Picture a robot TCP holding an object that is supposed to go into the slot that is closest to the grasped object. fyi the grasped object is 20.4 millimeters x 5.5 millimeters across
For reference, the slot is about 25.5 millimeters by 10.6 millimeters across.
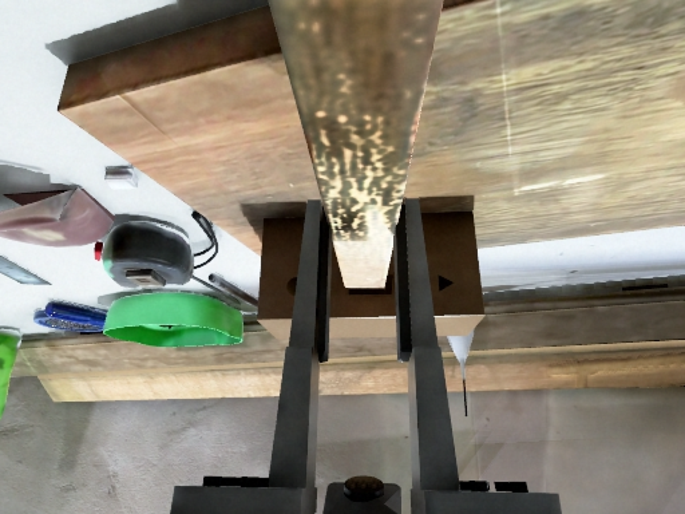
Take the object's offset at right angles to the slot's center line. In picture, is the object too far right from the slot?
No

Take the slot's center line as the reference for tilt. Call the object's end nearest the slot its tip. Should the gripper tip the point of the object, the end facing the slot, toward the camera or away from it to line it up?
Toward the camera

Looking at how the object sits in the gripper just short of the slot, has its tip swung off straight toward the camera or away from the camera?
Its tip has swung 7° away from the camera.
